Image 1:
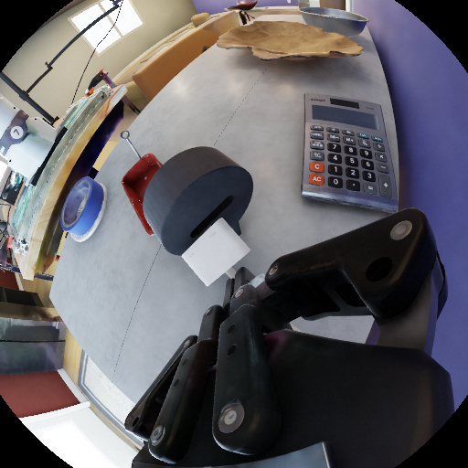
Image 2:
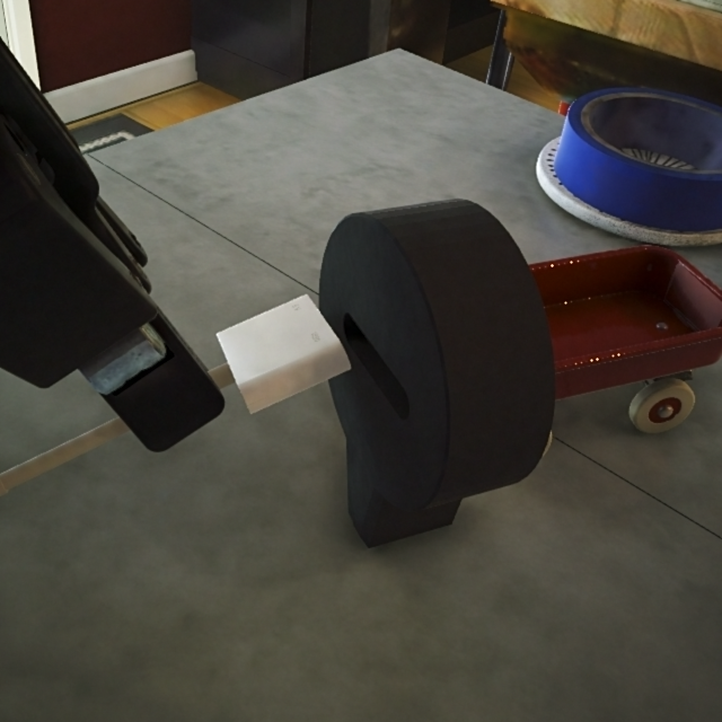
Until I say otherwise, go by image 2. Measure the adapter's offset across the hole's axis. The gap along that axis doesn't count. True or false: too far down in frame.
False

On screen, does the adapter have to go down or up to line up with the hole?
Down

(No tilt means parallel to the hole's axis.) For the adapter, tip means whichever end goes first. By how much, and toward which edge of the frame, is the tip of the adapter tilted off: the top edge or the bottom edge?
12.6° toward the top edge

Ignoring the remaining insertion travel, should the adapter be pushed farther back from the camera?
No.

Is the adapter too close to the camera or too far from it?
Too far

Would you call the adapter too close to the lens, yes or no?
No

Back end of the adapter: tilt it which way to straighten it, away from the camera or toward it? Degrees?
Toward the camera, 14.5°
